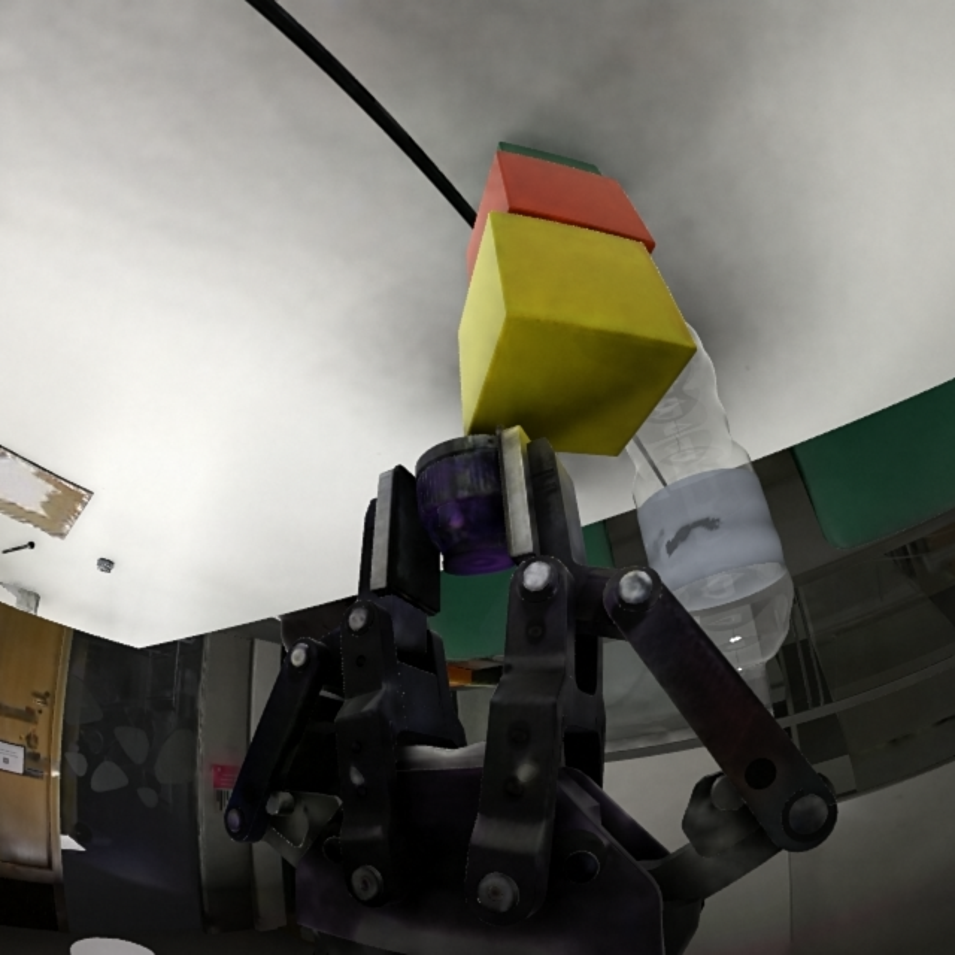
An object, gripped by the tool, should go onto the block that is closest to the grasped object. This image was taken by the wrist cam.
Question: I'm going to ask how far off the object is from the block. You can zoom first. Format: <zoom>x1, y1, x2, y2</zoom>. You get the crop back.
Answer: <zoom>210, 170, 790, 750</zoom>
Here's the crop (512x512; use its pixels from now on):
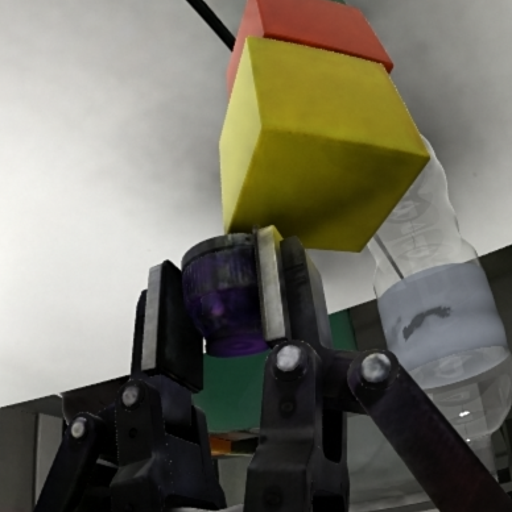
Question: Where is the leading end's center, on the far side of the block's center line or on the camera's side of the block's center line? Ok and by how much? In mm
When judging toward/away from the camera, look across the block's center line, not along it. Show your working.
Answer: Leading end at x=230, y=259, block at x=322, y=202
Gap along the axis ≈ 5.5 mm
Pushed straight on, it lands at x=229, y=245
Its miss has a component of 29.8 px away from the camera
Scale that way ≈ 1.92 px/mm
Offset = 29.8 / 1.92 = 15.5 mm
So: 15.5 mm to the far side
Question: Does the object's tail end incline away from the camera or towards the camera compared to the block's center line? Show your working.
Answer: If it were straight, the object would be seen about 57° from end-on
It's seen about 61° from end-on
Its tail end leans 61 - 57 = 4° away from the camera, so its leading end points towards the camera
So: Away
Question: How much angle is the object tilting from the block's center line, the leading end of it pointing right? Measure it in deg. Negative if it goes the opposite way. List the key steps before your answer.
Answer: Leading end at x=230, y=259
20 mm back along its center line: x=238, y=318
If it were straight, that would be at x=234, y=316
The difference has a component of 2.7 px right
At about 3.34 px/mm, that's 2.7 / 3.34 = 0.8 mm
Its tail end leans asin(0.8 / 20) = 2° that way, so its leading end points left
So: -2
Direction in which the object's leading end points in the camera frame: [-0.11, -0.88, 0.46]
